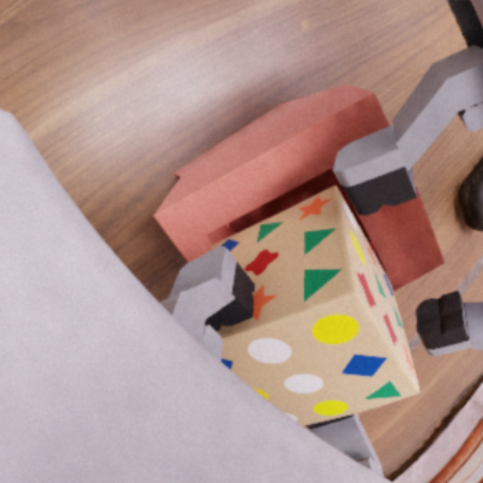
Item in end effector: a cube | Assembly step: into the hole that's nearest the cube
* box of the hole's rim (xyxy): [206, 167, 387, 325]
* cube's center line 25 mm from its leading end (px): (304, 310)
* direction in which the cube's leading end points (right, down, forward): [0.07, -0.38, 0.92]

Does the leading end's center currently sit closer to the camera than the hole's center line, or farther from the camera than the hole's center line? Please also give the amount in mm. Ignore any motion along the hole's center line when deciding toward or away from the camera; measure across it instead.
2.5 mm farther

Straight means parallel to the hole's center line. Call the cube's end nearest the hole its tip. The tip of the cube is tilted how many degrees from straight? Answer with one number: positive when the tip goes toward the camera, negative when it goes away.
+4°

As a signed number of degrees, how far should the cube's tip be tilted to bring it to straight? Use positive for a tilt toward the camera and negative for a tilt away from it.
-4°
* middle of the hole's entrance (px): (301, 256)
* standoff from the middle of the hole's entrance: 4.5 mm
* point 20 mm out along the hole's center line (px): (306, 285)
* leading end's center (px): (305, 267)
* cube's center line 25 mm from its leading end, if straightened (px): (311, 306)

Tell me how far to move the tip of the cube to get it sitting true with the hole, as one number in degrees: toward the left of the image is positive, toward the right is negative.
6°

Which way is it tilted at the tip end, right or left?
right

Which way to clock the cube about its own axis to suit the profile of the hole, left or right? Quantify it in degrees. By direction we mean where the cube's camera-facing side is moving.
1° right
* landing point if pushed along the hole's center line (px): (304, 261)

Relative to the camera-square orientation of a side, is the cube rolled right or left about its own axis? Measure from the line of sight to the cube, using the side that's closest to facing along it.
left
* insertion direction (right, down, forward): [-0.02, -0.30, 0.95]
